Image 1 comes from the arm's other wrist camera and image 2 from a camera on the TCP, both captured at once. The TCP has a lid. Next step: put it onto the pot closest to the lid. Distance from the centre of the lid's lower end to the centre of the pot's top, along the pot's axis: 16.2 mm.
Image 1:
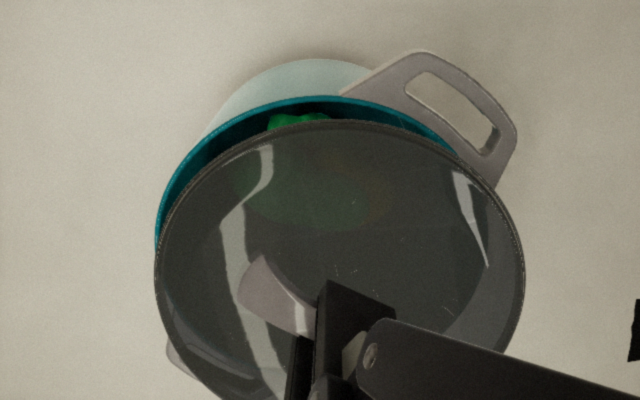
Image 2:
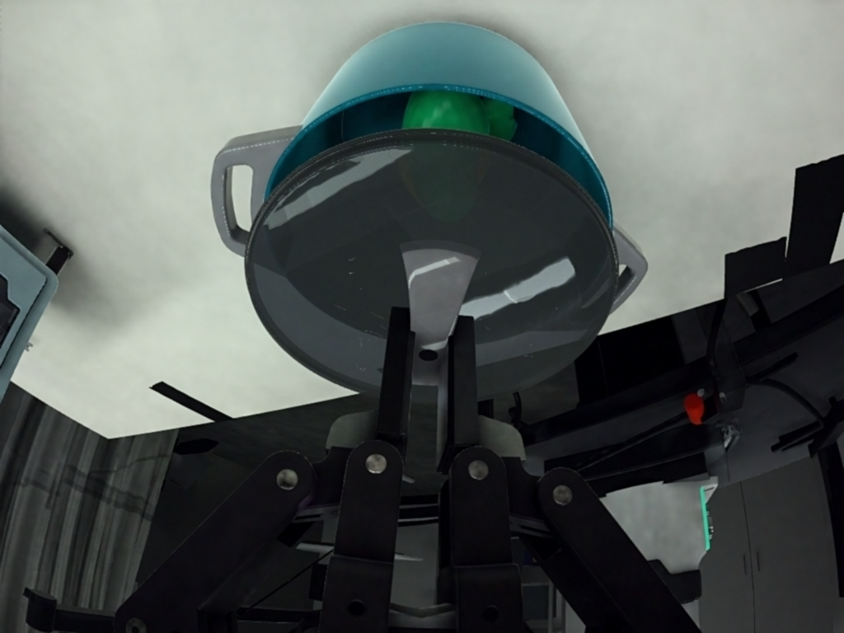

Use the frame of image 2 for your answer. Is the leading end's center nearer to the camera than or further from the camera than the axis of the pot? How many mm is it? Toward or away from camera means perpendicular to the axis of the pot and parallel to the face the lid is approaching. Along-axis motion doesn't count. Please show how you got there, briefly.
Image 2: leading end at (430, 302), pot at (435, 253)
Image 1: leading end at (336, 296), pot at (322, 261)
Let g be the gap along the axis, d the offset away from image 2's camera, and s the offset to the right in image 2
s ≈ -0.5 mm
In image 2 it looks 14.8 mm out along the axis: 0.71 g + 0.7 d = 14.8
In image 1 it looks 4.0 mm across the axis (right is positive): 0.9 d + 0.43 s = 4.0
Solving: g = 16.2 mm, d = 4.7 mm
Answer: Further, 4.7 mm

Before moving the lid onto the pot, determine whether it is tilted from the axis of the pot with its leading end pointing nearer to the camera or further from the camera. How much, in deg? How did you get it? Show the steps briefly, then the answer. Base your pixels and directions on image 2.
If it were straight, the lid would be seen about 52° from end-on
It's seen about 48° from end-on
Its rear end leans 52 - 48 = 4° nearer to the camera, so its leading end points further from the camera
Answer: Further, 4 degrees

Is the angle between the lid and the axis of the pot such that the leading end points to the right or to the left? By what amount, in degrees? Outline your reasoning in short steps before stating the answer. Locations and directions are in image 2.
Leading end at (430, 302)
10 mm back along its center line: (429, 328)
If it were straight, that would be at (428, 329)
The difference has a component of 0.8 px to the right
At about 3.5 px/mm, that's 0.8 / 3.5 = 0.2 mm
Its rear end leans asin(0.2 / 10) = 1° that way, so its leading end points to the left
Answer: Left, 1 degree
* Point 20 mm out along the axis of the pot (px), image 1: (323, 298)
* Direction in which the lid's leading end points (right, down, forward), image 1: [0.04, -0.40, 0.92]
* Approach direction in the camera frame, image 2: [0.07, -0.81, 0.59]
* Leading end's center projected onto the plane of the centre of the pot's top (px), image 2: (433, 263)
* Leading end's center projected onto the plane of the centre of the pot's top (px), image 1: (334, 266)
